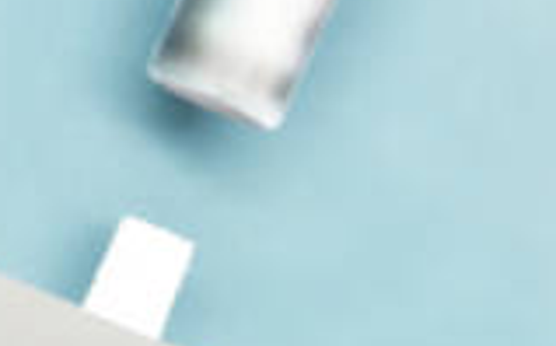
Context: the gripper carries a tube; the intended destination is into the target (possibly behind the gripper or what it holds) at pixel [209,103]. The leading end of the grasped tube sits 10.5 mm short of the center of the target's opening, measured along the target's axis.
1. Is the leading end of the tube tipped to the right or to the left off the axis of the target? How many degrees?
2° left

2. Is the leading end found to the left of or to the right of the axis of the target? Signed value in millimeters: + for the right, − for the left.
0.6

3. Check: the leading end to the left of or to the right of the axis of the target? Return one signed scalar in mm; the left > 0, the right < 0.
-0.6

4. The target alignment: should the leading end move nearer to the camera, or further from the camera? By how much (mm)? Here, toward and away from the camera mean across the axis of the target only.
Can't tell exactly from this view: probably between 7.0 mm nearer and 6.0 mm further. A closer look or another angle would help.

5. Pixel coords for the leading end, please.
[158, 231]

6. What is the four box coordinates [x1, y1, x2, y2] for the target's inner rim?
[155, 78, 264, 127]

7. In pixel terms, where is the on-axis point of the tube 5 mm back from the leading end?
[134, 289]

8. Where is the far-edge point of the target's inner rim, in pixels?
[207, 107]

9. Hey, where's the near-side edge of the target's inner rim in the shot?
[211, 98]

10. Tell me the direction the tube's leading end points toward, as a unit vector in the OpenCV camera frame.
[0.38, -0.92, -0.09]

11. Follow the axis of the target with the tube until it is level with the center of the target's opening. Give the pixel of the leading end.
[215, 108]

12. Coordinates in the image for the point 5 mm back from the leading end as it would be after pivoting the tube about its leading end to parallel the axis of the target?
[132, 288]

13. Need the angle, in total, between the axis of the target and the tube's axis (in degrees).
3
